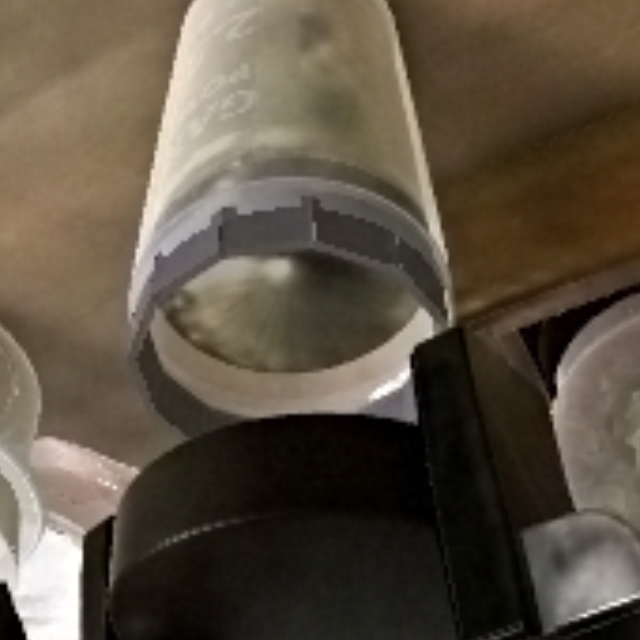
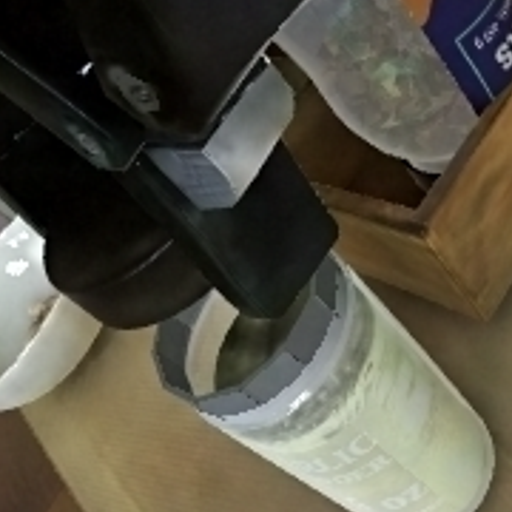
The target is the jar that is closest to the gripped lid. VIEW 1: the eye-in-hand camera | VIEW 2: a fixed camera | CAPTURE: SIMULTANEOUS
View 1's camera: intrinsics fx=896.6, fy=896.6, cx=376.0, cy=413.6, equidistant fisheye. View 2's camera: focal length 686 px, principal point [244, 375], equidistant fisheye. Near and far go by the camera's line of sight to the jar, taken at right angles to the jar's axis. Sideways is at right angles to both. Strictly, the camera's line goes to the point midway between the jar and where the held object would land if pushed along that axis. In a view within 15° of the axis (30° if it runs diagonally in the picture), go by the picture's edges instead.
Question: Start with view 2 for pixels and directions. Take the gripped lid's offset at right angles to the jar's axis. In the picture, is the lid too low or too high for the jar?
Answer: It's too high in the picture.
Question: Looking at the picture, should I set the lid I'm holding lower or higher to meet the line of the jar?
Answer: lower
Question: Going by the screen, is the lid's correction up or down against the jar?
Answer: The correction is down on the screen.
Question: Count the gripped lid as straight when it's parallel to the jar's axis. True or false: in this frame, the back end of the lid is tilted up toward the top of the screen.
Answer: True
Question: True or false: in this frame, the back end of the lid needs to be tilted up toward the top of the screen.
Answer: False
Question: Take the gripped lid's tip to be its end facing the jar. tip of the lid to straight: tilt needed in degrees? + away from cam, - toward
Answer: -2°
